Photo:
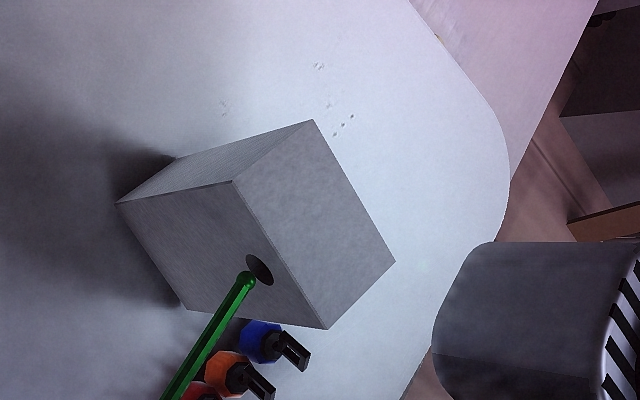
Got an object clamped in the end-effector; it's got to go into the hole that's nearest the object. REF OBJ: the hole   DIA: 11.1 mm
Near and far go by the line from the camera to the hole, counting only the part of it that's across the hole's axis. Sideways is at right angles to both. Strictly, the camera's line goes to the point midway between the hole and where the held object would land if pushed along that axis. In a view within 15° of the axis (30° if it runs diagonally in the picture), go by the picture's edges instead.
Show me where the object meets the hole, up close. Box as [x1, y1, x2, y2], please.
[140, 180, 310, 350]
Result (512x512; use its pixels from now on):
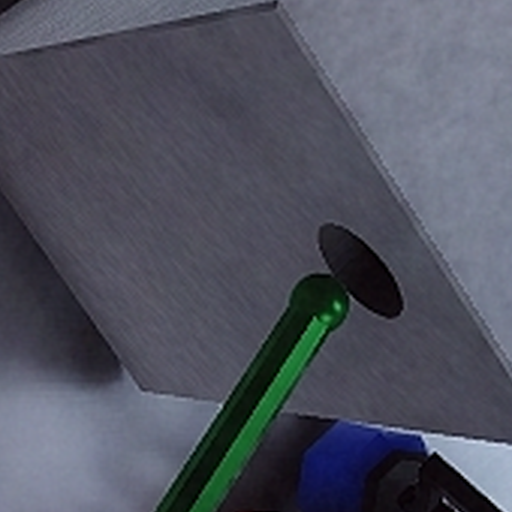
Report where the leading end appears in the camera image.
(335, 278)
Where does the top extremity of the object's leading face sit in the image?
(312, 263)
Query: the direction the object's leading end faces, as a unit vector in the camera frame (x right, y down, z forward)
[0.49, -0.78, 0.39]
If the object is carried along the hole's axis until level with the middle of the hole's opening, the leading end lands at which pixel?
(384, 235)
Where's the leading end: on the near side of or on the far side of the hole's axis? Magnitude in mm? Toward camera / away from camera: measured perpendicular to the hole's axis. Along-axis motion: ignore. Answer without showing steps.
Near side, 10 mm
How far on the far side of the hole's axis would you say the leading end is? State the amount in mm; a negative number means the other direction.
-10
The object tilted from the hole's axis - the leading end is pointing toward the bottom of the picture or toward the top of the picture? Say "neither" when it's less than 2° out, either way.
Up
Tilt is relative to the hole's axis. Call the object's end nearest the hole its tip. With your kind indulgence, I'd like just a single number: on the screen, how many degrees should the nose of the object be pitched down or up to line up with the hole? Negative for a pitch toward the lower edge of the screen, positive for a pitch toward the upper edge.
-16°
